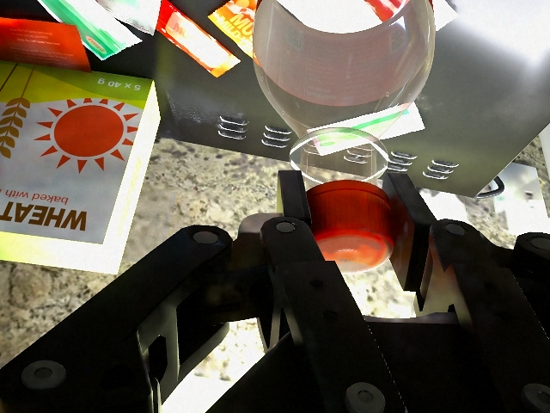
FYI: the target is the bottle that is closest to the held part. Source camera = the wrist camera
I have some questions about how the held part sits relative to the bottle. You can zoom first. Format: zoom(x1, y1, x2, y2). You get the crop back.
zoom(250, 70, 460, 280)
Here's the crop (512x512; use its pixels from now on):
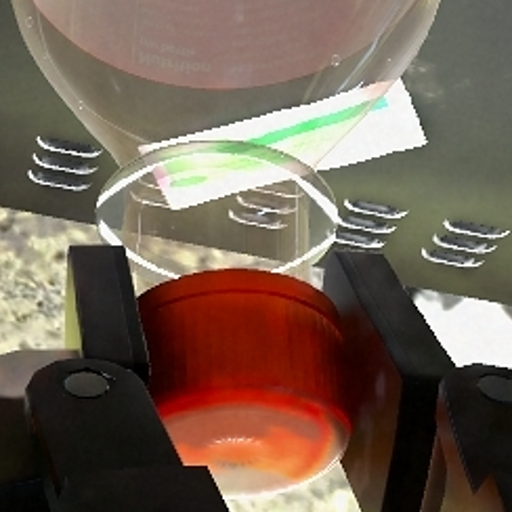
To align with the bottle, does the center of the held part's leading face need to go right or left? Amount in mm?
Left, 1.6 mm
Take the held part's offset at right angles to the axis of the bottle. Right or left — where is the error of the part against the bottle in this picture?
Right
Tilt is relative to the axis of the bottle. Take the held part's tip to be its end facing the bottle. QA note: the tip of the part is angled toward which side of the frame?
Left
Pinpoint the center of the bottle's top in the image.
(215, 228)
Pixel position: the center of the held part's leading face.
(225, 336)
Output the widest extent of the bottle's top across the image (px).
242 px
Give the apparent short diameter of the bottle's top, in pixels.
147 px
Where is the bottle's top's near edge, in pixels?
(216, 148)
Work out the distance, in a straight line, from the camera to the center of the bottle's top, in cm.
17.3 cm
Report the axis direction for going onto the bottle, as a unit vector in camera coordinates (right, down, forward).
[0.08, -0.84, 0.53]
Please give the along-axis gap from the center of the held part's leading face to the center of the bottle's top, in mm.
17.5 mm
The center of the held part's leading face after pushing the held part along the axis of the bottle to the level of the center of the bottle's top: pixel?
(227, 228)
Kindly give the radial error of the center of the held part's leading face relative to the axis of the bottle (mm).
1.6 mm
